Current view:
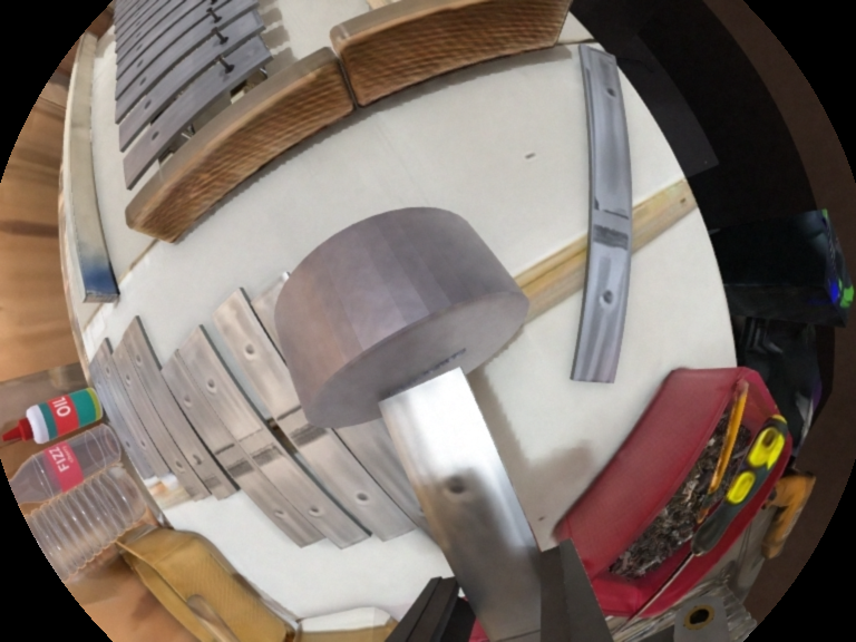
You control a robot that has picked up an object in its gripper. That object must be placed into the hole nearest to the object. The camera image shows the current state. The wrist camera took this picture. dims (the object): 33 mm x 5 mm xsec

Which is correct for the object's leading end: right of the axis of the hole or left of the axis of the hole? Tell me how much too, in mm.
left, 4 mm

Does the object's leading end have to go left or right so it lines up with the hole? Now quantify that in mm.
right, 4 mm

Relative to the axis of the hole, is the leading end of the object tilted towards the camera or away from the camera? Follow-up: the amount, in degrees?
towards, 6.2°

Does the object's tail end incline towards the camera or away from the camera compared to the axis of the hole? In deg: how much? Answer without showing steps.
away, 6.2°

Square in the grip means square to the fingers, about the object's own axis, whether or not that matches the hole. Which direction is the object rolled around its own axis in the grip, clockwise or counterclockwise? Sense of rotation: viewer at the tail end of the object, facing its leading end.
clockwise

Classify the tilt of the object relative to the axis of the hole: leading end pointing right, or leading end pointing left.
right

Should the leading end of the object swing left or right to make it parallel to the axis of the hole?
left

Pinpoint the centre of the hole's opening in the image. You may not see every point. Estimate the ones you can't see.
(425, 374)

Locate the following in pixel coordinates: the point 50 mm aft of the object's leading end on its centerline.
(473, 511)

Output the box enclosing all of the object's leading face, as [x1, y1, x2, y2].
[376, 366, 462, 403]

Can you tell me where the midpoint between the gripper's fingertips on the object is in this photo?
(507, 585)

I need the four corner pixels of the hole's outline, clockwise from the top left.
(383, 396), (464, 347), (467, 351), (389, 397)

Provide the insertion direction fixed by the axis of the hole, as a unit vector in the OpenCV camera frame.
[-0.47, -0.80, 0.38]

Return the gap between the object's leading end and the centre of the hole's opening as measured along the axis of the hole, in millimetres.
3 mm

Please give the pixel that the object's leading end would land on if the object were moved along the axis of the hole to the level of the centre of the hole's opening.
(415, 378)

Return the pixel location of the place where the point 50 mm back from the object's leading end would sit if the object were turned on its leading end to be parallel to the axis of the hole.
(488, 508)

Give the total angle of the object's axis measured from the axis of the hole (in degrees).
8.7°
